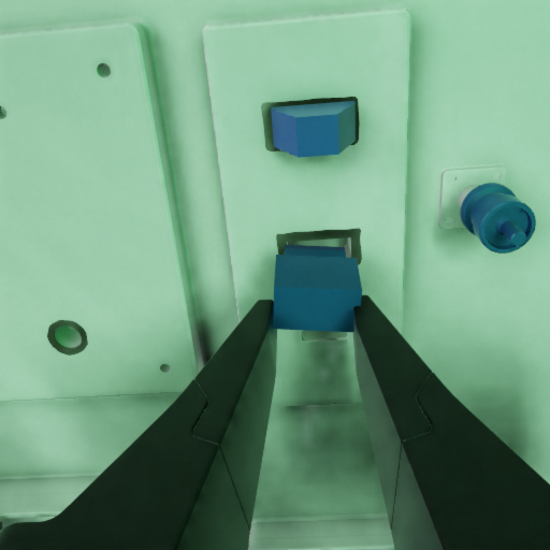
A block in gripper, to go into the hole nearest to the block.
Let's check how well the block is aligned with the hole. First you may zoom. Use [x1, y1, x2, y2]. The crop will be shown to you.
[240, 180, 380, 320]
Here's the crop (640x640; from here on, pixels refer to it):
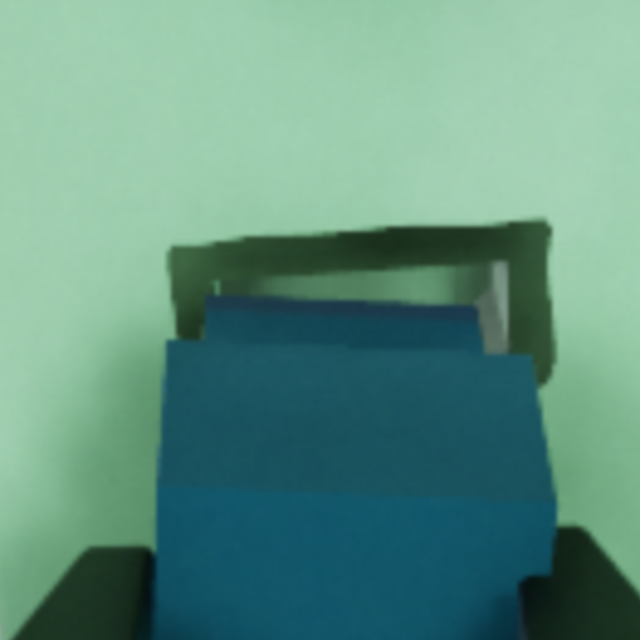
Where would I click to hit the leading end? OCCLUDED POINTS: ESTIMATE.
(338, 357)
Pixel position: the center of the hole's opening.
(363, 344)
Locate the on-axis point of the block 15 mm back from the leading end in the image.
(344, 481)
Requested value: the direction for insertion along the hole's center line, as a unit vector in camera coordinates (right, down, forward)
[0.02, -0.44, 0.90]
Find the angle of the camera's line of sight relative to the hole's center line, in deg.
24.1
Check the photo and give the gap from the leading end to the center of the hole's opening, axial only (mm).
2
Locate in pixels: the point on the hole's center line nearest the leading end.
(365, 360)
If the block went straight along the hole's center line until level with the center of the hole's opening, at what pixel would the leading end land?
(336, 341)
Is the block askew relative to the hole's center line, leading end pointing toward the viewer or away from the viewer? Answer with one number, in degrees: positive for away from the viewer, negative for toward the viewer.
-3.6
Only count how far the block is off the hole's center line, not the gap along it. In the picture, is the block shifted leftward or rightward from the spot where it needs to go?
It's shifted leftward.
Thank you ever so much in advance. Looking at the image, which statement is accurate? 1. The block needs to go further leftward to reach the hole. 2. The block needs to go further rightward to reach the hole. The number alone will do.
2
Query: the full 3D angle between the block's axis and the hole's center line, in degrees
3.9
